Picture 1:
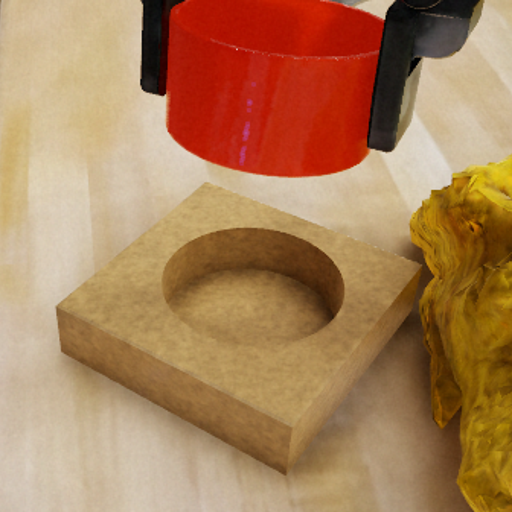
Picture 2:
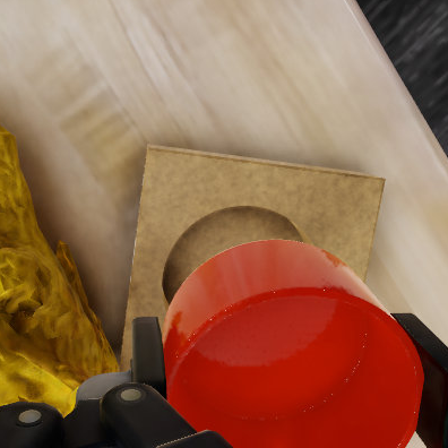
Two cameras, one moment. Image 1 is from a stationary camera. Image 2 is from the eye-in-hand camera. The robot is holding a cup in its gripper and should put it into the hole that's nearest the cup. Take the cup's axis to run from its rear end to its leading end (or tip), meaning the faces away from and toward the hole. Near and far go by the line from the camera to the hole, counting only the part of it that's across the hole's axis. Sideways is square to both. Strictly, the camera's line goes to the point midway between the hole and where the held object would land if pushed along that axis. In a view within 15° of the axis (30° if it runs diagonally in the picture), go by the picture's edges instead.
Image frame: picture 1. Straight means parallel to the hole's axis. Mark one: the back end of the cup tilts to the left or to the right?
right
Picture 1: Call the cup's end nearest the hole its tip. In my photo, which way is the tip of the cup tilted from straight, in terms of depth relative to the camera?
Toward the camera
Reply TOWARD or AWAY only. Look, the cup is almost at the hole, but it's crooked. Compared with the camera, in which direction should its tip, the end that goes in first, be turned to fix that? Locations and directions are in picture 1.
AWAY
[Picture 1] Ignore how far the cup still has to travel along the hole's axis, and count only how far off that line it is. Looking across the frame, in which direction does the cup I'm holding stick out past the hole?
To the right.
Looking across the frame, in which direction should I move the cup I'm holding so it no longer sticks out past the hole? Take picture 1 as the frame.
To the left.
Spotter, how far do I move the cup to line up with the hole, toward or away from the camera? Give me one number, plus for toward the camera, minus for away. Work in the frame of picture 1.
-3.9 mm
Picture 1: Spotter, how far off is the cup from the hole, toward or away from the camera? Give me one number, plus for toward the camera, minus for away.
+3.9 mm
